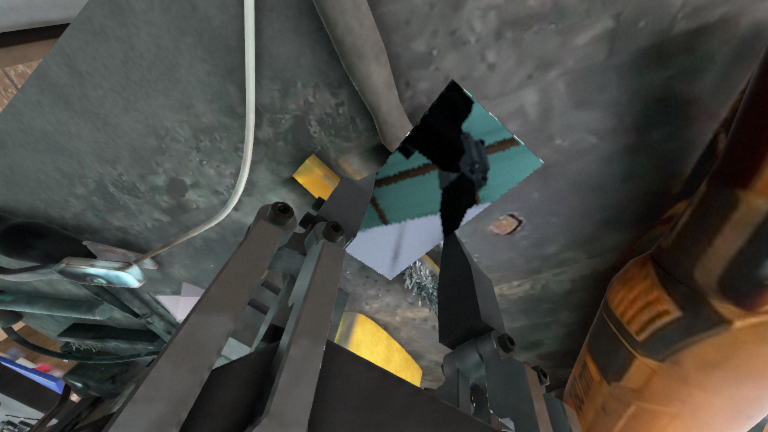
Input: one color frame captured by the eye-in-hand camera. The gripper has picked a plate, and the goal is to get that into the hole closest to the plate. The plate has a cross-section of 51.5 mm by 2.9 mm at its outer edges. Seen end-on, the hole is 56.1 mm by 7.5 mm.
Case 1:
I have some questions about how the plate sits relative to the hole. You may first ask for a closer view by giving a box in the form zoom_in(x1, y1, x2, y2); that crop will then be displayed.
zoom_in(210, 62, 580, 432)
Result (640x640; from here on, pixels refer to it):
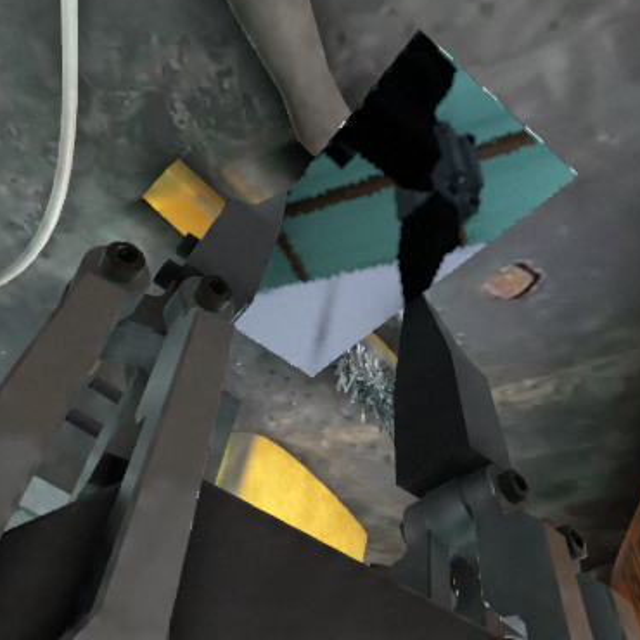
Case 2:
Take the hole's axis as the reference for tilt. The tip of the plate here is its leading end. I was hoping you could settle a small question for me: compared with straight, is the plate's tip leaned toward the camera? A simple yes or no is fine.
No
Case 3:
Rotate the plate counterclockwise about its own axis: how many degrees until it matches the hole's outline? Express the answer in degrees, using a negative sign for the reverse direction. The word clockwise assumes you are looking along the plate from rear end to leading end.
0.2
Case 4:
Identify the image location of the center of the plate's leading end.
(258,339)
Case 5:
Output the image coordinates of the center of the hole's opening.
(118,442)
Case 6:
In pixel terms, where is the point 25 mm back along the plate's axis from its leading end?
(295,303)
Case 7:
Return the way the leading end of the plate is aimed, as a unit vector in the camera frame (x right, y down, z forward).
[-0.57, 0.59, 0.57]
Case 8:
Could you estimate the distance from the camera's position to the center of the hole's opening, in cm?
24.8 cm
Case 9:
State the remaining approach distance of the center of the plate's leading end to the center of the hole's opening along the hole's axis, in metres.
0.1098 m
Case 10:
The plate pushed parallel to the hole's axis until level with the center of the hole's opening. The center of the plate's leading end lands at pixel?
(121,447)
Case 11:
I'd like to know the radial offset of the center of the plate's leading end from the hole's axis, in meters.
0.0029
